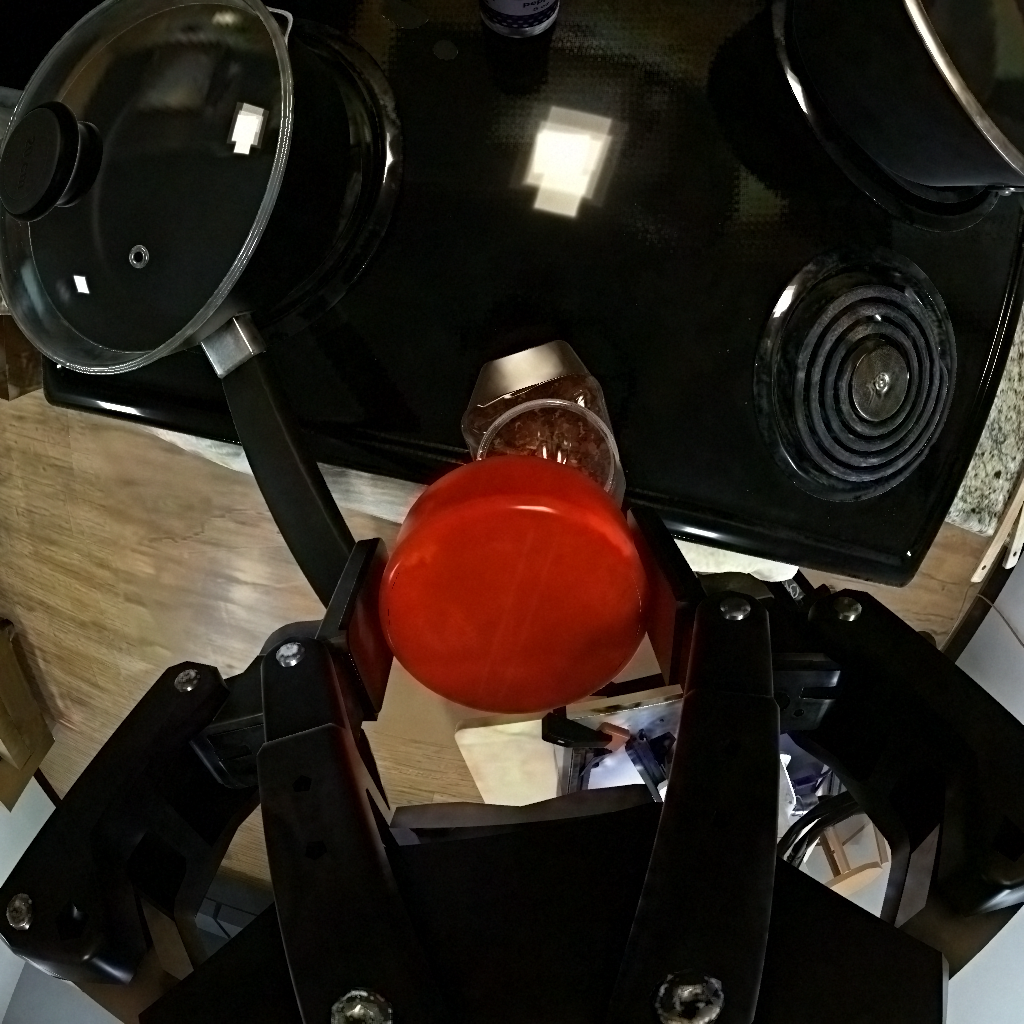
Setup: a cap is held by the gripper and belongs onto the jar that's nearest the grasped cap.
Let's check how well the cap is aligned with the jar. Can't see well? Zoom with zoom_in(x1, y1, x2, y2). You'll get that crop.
zoom_in(190, 320, 690, 820)
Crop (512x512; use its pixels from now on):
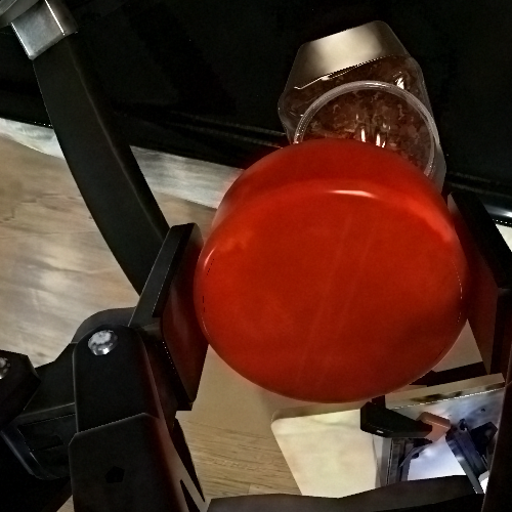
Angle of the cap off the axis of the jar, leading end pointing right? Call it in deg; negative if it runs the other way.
0
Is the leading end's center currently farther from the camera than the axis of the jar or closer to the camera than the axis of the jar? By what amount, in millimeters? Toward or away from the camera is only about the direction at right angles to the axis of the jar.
7.2 mm closer
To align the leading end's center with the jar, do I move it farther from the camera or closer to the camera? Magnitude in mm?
7.2 mm farther
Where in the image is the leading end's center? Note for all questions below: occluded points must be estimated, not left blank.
(331, 254)
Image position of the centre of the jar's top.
(370, 176)
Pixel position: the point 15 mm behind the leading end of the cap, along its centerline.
(331, 293)
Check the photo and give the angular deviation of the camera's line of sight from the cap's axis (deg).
32
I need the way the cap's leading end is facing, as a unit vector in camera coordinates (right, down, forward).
[0.01, -0.44, 0.90]
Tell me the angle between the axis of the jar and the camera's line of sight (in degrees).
25
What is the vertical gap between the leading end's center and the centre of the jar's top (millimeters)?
57.1
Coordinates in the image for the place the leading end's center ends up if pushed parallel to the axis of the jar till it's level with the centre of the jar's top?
(332, 158)
